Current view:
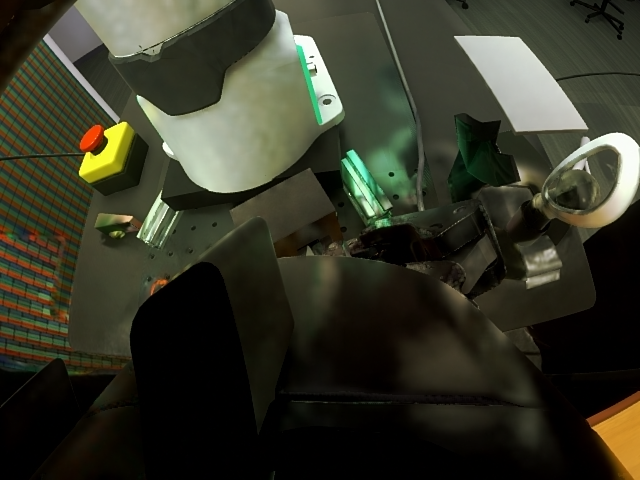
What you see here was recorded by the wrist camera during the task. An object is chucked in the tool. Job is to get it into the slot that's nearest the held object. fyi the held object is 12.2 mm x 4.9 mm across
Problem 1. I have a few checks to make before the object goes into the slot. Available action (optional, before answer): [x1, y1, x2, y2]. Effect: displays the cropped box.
[270, 190, 370, 290]
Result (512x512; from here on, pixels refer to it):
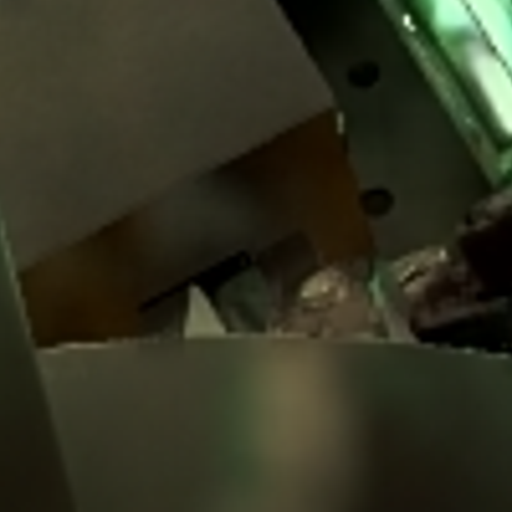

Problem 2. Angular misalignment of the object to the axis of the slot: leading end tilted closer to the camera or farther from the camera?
closer

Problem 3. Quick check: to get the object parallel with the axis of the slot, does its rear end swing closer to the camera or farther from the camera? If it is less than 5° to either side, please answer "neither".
closer

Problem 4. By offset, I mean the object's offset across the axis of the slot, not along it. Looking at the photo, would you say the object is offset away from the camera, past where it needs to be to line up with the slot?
No

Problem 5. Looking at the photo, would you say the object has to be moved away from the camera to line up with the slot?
Yes

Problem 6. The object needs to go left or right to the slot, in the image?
Left

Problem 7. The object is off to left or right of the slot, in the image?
Right

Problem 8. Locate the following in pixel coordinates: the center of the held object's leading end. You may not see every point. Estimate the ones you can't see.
[238, 276]

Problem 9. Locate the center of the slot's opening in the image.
[196, 289]

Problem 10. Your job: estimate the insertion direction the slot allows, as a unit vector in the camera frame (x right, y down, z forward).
[-0.44, -0.79, 0.42]

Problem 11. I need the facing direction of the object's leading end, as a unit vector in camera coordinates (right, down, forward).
[-0.46, -0.85, 0.24]

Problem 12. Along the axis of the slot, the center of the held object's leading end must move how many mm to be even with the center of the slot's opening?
2.5 mm

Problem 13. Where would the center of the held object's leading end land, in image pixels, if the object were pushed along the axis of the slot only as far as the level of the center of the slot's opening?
[228, 259]

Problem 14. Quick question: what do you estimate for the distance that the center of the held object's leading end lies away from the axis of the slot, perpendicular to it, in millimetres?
6.0 mm
